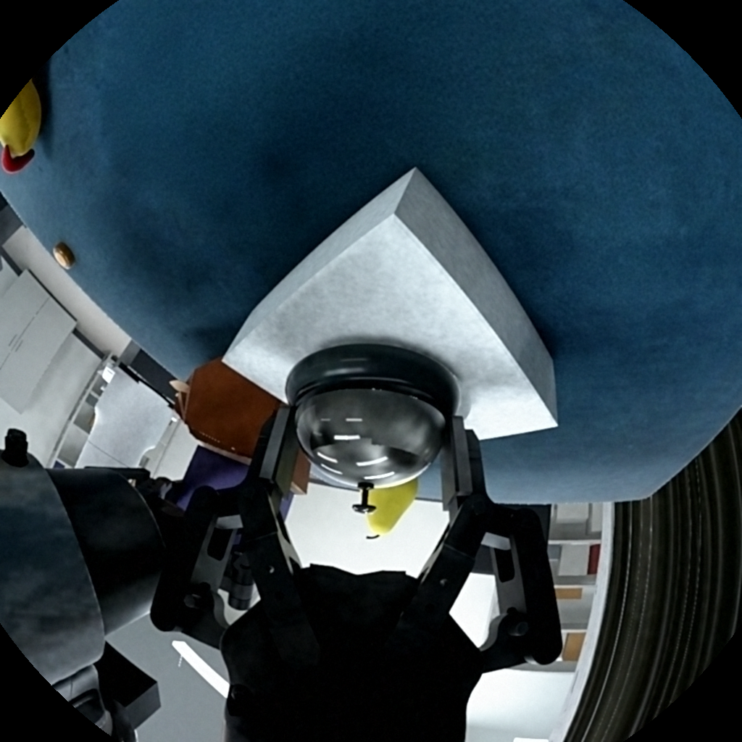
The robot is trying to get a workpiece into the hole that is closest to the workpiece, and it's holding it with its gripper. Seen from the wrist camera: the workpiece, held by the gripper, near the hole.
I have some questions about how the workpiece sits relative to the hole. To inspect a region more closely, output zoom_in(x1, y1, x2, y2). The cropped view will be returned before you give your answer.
zoom_in(100, 190, 460, 550)
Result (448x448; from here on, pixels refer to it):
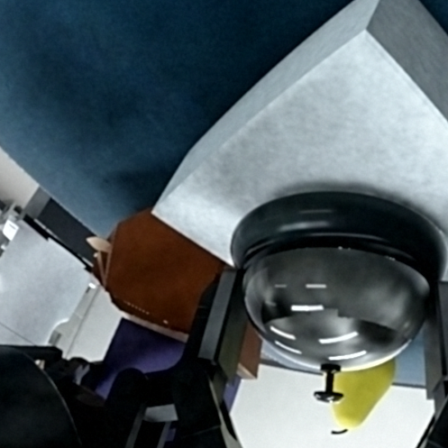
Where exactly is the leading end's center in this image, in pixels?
[338, 259]
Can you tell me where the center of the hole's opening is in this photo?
[359, 259]
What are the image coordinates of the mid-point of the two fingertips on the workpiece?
[337, 291]
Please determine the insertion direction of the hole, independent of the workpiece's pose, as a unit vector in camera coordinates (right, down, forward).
[0.25, -0.81, 0.53]
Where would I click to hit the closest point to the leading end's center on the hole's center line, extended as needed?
[355, 276]
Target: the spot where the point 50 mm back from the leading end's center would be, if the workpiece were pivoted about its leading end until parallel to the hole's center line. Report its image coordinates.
[300, 387]
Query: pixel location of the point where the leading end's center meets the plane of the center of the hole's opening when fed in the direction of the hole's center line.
[344, 241]
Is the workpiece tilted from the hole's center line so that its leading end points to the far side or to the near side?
Far side
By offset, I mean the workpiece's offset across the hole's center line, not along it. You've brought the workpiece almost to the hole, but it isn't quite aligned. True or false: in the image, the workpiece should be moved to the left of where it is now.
False
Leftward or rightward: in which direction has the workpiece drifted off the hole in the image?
Leftward
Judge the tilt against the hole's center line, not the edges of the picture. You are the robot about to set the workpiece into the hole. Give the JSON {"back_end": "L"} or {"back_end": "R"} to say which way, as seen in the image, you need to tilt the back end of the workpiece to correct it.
{"back_end": "L"}
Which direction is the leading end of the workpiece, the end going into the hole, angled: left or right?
left
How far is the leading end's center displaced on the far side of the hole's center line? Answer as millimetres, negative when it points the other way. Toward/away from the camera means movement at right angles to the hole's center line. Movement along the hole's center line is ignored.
-10.5
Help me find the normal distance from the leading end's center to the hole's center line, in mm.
13.1 mm
